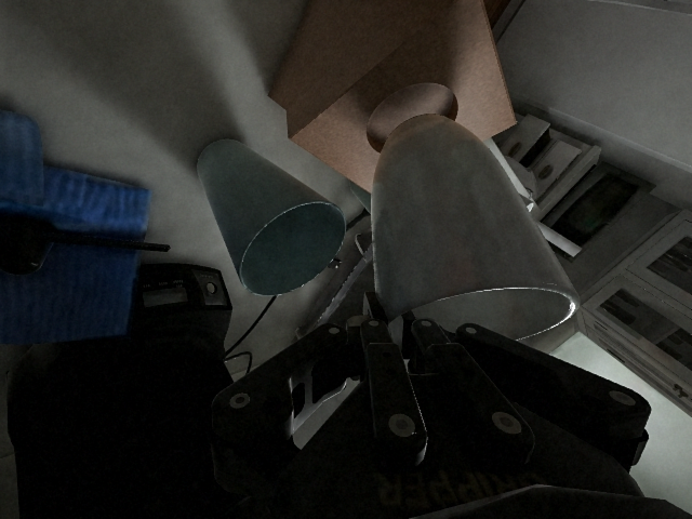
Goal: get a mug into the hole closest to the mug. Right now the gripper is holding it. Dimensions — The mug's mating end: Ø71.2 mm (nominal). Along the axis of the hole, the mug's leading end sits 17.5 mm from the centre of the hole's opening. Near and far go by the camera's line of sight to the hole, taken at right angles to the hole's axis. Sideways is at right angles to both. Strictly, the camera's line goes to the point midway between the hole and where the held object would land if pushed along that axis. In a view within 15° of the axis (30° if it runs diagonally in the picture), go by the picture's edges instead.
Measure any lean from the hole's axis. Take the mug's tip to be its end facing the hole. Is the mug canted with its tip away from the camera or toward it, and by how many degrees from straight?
Tip away from the camera, 13°
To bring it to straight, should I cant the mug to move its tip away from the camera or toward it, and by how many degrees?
Tip toward the camera, 13°
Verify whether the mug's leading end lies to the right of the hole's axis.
Yes
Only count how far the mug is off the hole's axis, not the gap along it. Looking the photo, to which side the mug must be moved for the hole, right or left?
Left
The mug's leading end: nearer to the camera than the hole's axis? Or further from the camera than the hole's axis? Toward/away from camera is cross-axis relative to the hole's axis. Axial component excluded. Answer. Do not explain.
Further
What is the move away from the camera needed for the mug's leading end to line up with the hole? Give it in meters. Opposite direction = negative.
-0.011
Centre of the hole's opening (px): [411, 125]
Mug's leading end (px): [420, 150]
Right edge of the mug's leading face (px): [460, 135]
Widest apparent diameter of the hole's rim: 98 px
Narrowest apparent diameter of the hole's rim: 65 px
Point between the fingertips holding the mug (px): [380, 302]
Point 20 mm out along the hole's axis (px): [416, 145]
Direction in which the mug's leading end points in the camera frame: [-0.04, -0.84, 0.53]
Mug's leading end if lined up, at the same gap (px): [415, 142]
